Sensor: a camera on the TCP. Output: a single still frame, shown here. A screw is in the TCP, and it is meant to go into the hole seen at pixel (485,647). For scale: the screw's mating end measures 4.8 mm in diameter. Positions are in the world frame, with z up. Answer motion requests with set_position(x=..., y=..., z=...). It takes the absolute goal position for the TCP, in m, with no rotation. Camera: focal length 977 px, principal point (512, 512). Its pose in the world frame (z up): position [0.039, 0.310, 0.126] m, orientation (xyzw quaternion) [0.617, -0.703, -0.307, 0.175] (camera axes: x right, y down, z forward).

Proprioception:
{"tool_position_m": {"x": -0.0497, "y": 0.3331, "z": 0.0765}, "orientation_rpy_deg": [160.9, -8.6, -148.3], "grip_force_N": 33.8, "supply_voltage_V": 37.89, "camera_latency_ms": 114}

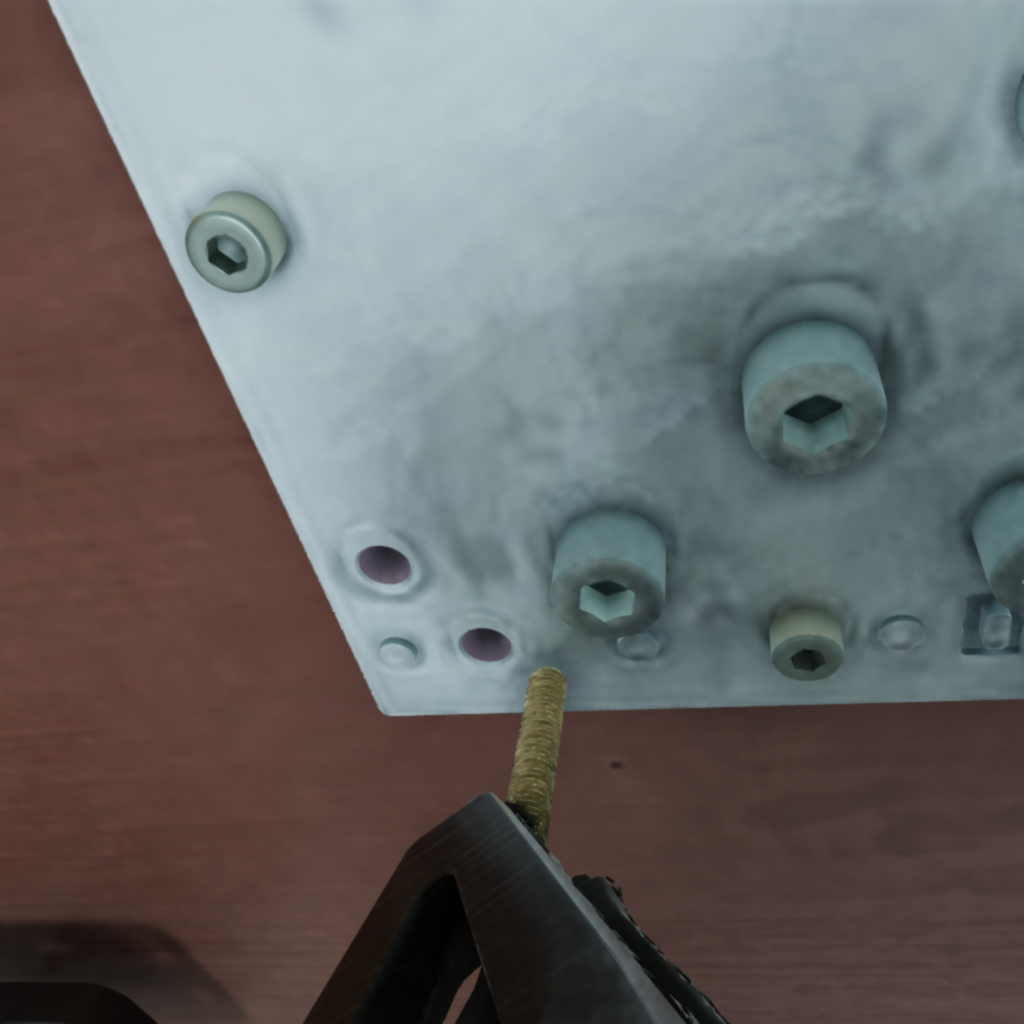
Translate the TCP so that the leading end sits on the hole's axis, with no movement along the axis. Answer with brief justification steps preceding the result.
Now at {"x": -0.0497, "y": 0.3331, "z": 0.0765}
Move by {"x": 0.0020, "y": 0.0083, "z": 0.0000}
x: -0.0497 + 0.0020 = -0.0477
y: 0.3331 + 0.0083 = 0.3414
z: 0.0765 + 0.0000 = 0.0765
Answer: set_position(x=-0.0477, y=0.3414, z=0.0765)
